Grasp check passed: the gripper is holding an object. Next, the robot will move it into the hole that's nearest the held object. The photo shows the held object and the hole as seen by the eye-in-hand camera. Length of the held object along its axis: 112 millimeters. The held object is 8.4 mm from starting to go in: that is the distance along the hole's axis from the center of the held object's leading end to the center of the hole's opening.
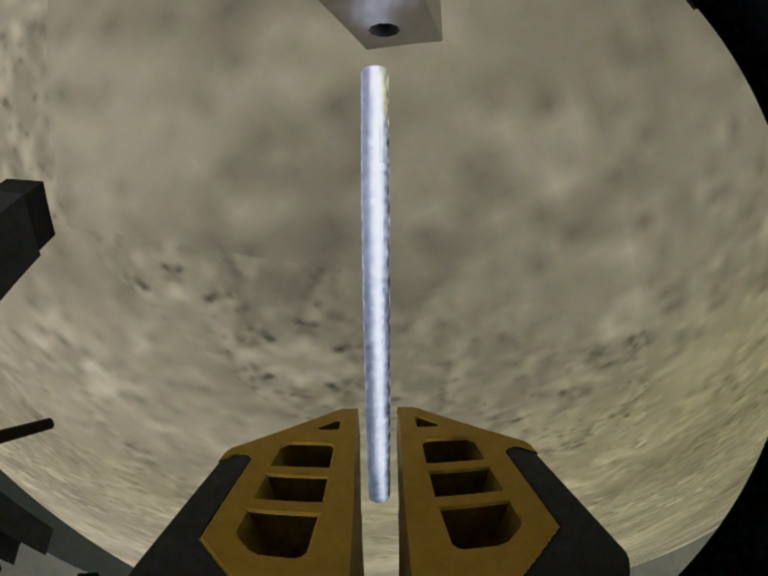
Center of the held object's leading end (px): (374, 69)
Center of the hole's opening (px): (384, 30)
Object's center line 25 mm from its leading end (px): (375, 175)
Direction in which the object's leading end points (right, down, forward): [-0.01, -0.98, -0.20]
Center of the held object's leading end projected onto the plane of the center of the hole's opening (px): (374, 37)
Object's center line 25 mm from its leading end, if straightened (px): (375, 175)
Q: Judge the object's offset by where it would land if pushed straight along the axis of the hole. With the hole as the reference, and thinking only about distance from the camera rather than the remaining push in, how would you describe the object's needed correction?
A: Closer to the camera
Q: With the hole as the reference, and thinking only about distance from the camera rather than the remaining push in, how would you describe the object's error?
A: Further from the camera than the target
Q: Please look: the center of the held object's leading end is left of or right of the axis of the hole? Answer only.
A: Left
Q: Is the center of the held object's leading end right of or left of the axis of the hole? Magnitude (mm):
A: 2.2 mm left
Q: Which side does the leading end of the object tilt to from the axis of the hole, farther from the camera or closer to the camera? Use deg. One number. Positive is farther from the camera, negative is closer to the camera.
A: -1
